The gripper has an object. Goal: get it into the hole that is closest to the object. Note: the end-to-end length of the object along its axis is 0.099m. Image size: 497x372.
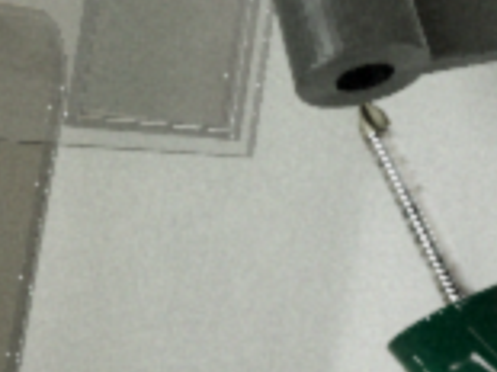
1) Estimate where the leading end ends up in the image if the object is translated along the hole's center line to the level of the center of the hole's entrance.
[360, 93]
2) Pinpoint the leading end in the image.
[363, 103]
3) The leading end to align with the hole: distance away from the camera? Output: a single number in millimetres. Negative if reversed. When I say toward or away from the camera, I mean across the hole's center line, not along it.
-6.2
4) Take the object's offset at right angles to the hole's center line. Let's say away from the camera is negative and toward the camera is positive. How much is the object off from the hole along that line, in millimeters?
-6.2 mm
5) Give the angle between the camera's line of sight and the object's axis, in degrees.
70
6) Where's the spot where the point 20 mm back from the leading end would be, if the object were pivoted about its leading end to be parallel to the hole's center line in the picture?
[392, 205]
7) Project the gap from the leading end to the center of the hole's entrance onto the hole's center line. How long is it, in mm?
2.2 mm
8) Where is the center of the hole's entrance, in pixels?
[364, 77]
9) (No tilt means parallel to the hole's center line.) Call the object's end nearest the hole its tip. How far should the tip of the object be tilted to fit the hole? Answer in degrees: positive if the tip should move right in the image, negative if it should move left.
+9°
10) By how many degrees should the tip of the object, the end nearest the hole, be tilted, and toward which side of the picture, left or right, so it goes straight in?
9° to the right
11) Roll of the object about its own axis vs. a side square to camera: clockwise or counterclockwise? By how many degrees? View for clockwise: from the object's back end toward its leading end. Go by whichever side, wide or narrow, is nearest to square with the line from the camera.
Unclear from this view: probably between 32 degrees clockwise and 12 degrees counterclockwise. A closer look or another angle would help.
